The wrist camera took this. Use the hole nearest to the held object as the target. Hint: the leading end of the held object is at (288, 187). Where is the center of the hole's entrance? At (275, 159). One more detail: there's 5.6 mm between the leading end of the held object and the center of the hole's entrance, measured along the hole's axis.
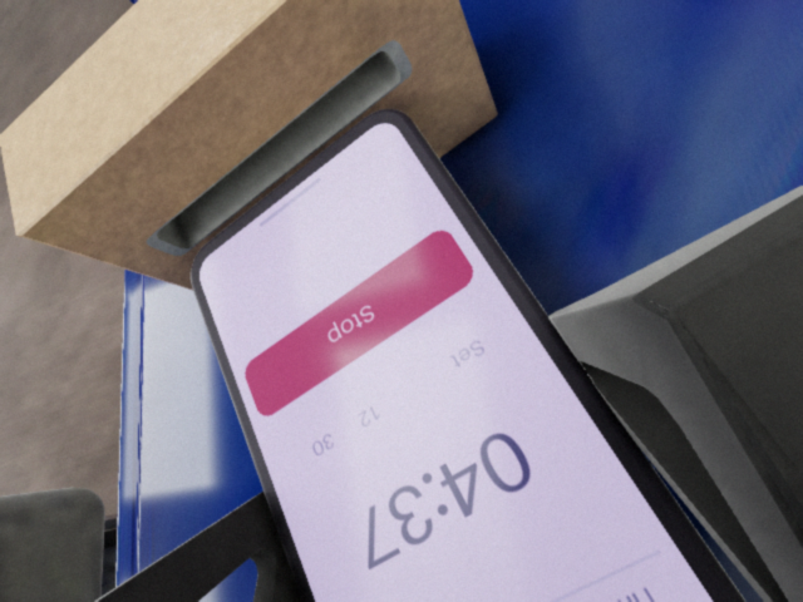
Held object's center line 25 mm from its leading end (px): (321, 254)
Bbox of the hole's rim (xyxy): [151, 46, 403, 250]
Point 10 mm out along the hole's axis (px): (287, 185)
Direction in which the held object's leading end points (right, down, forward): [-0.45, -0.81, 0.39]
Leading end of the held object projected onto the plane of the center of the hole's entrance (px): (281, 173)
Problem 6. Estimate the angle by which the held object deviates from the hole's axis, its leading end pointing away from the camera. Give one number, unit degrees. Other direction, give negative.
0
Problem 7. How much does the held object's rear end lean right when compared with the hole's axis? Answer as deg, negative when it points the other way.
0
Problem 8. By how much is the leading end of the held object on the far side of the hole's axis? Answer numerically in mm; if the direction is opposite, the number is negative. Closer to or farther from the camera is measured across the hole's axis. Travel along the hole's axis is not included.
6.3
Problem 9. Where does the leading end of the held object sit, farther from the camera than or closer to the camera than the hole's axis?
Farther
